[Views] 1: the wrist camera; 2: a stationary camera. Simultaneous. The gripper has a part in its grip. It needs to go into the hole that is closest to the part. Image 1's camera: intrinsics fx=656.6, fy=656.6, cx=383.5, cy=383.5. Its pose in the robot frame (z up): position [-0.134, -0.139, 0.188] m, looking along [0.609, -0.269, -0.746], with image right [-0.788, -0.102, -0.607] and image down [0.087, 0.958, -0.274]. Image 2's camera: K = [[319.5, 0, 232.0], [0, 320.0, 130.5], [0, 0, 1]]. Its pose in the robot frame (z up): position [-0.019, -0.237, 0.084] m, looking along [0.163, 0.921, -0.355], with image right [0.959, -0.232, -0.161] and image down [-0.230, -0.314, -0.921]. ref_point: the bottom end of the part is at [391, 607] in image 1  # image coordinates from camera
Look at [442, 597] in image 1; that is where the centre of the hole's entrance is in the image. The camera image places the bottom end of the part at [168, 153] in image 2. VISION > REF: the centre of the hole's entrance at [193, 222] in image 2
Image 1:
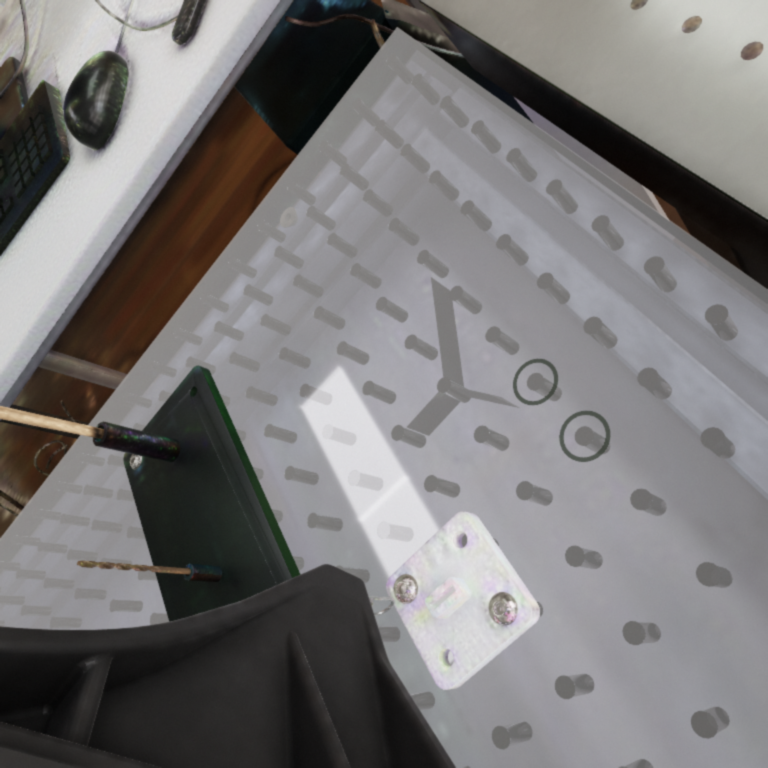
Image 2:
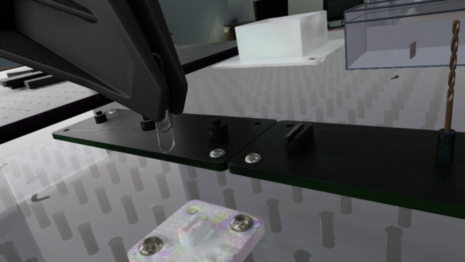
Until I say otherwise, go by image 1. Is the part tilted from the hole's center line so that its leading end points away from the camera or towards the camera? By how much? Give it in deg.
Towards, 6 degrees

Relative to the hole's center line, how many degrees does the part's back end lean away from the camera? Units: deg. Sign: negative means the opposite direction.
6

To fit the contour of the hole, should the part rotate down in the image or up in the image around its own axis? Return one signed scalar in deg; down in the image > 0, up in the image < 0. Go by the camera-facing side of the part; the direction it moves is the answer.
0

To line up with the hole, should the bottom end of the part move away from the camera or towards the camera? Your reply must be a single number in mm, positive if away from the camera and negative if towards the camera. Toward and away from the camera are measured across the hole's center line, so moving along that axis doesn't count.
2

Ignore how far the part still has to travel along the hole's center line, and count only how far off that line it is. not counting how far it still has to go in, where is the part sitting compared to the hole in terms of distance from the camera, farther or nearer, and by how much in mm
nearer, 2 mm

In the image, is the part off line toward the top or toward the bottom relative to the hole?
Toward the bottom
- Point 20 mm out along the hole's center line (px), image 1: [403, 595]
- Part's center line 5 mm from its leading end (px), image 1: [378, 606]
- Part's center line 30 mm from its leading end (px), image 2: [156, 68]
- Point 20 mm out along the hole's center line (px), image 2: [181, 176]
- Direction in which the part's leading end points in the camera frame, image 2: [0.07, 0.94, 0.33]
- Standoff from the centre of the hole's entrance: 29 mm
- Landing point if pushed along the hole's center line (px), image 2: [186, 219]
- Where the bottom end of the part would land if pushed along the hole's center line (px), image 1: [448, 609]
